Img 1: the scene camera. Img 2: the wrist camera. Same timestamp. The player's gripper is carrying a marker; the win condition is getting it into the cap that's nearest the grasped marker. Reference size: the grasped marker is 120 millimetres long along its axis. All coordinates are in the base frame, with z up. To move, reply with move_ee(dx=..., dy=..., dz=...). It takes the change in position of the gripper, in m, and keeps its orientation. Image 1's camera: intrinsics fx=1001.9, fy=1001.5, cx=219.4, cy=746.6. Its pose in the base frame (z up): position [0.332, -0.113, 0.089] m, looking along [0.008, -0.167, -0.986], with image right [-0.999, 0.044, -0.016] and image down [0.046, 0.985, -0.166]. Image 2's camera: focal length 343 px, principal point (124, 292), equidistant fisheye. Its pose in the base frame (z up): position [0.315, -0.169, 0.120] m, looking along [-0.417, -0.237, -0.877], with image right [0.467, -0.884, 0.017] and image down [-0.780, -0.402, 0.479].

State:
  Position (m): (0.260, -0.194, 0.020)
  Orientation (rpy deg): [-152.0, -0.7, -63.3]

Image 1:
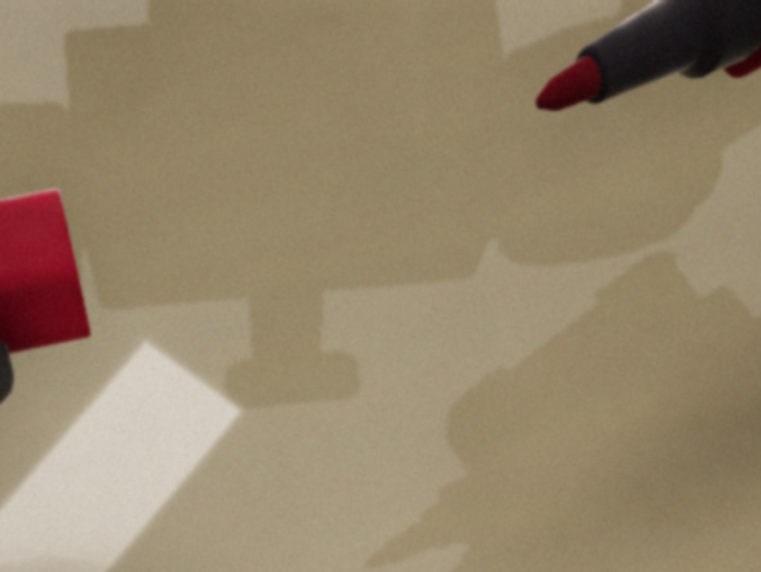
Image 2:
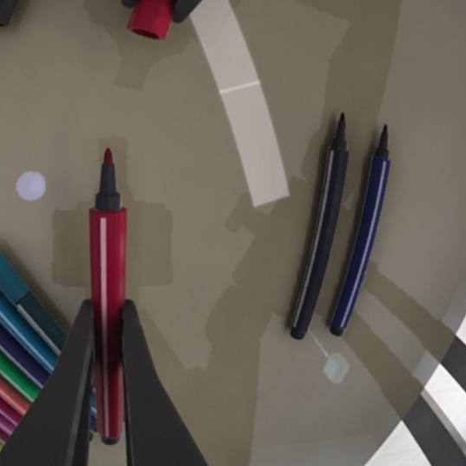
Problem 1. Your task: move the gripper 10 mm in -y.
move_ee(dx=0.000, dy=-0.010, dz=0.000)
